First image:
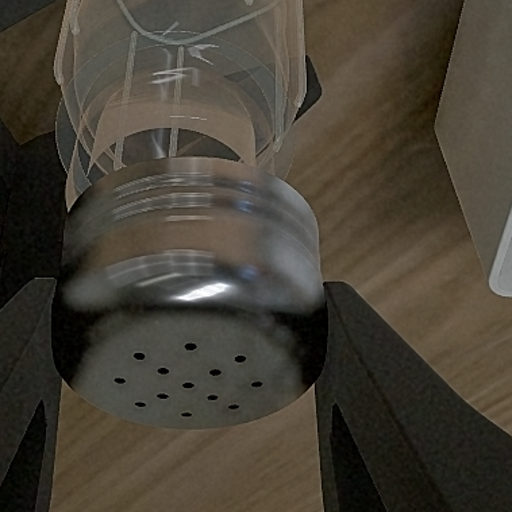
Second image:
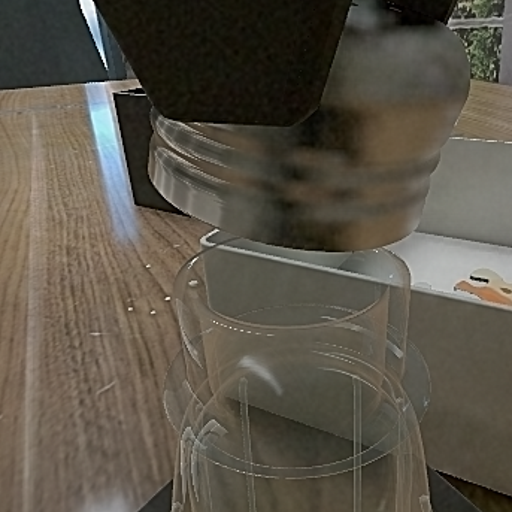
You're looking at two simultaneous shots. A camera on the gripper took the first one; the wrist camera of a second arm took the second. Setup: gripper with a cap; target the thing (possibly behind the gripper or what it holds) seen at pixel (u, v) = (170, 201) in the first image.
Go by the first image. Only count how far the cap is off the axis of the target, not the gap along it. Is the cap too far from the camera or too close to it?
Too close to the camera, by 1.8 mm.
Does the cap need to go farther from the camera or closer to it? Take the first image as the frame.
Farther from the camera, by 1.8 mm.
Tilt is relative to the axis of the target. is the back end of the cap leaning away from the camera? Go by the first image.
yes
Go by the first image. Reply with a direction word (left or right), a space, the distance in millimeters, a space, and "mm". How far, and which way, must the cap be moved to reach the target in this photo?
left 3.2 mm
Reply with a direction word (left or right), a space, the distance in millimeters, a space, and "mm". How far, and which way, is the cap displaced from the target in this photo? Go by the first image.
right 3.2 mm
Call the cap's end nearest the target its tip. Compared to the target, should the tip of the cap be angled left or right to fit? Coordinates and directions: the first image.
Right.
